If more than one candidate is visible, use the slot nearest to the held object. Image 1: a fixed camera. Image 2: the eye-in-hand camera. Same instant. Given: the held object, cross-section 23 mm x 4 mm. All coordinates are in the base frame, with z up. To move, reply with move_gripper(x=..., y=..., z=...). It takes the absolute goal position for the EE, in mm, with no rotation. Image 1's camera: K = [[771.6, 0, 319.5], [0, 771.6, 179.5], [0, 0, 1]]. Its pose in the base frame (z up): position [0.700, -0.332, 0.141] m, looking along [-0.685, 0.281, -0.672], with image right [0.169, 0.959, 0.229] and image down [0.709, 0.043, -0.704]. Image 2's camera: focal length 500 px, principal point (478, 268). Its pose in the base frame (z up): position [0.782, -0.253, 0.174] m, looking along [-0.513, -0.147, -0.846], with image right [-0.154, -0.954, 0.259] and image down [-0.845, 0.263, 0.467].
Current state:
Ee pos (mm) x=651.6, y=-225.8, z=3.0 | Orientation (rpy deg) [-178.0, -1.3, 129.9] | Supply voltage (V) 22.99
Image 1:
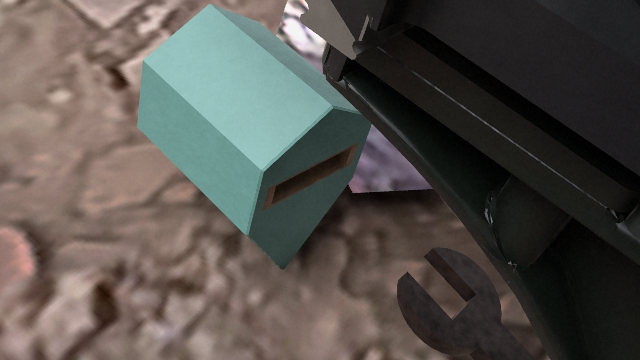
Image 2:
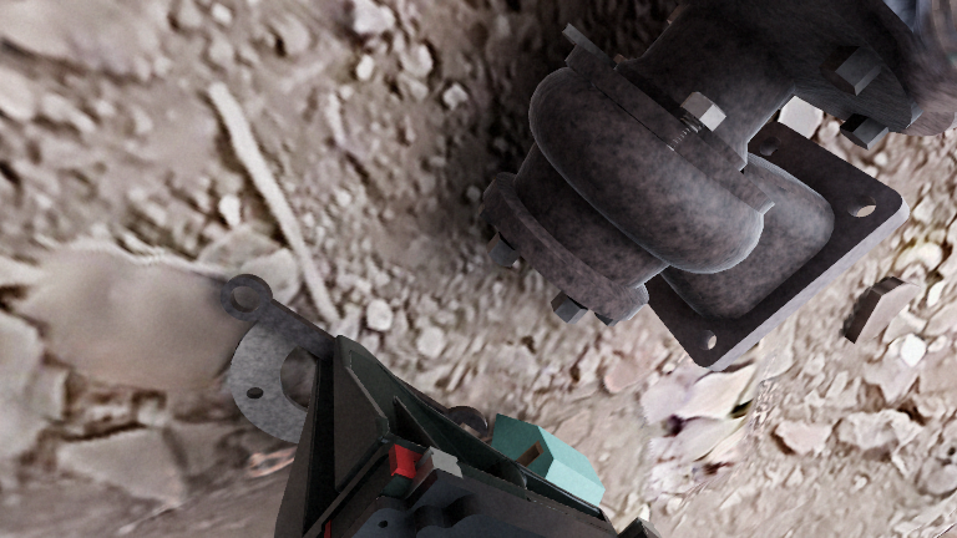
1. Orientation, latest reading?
[-178.0, -1.3, 129.9]
